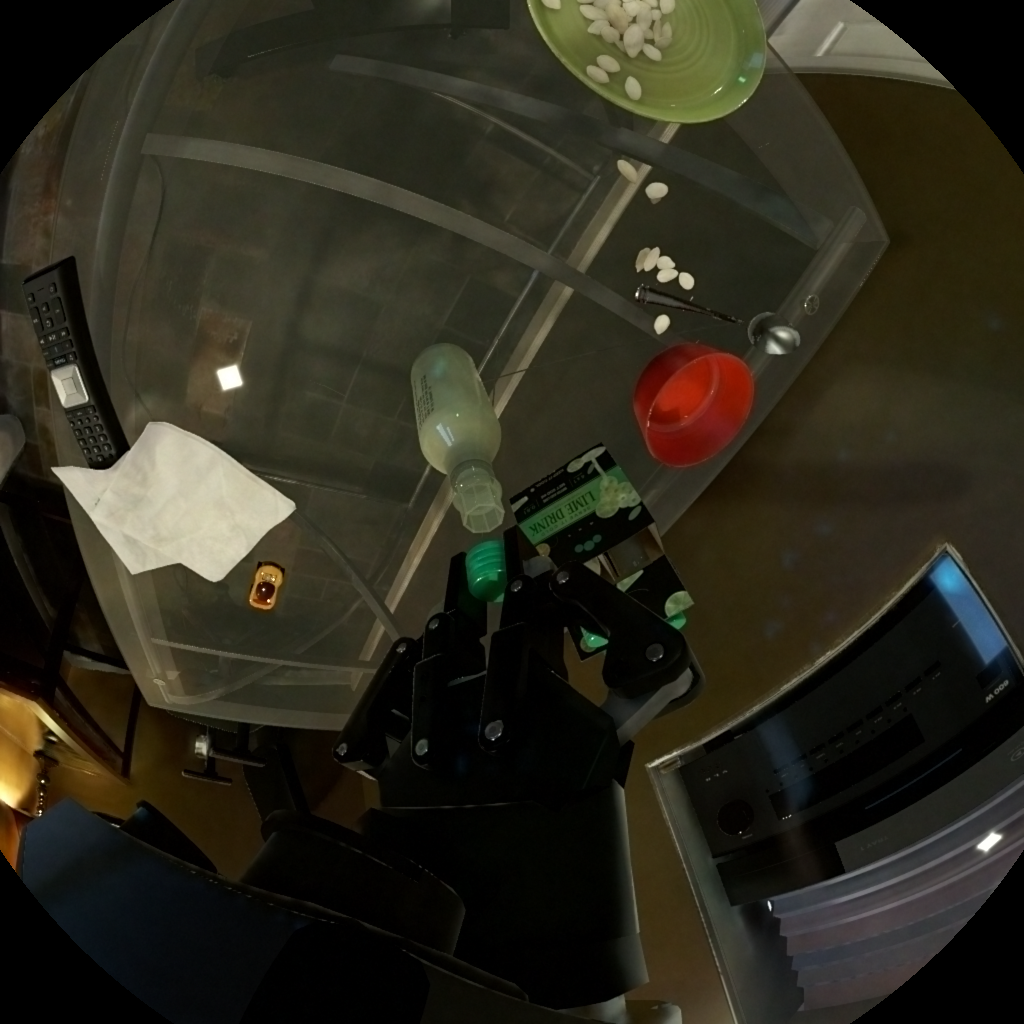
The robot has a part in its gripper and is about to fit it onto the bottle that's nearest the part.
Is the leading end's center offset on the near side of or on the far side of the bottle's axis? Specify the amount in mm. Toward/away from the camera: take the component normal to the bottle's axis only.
11.0 mm to the far side
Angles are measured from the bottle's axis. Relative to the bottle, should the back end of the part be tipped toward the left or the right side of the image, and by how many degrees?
Toward the right side, 6 degrees
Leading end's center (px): [492, 557]
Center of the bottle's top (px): [483, 518]
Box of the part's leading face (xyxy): [465, 539, 520, 573]
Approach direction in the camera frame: [-0.25, -0.69, 0.68]
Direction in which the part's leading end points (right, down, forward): [-0.15, -0.71, 0.68]
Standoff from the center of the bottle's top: 14.8 mm
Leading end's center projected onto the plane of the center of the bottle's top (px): [486, 534]
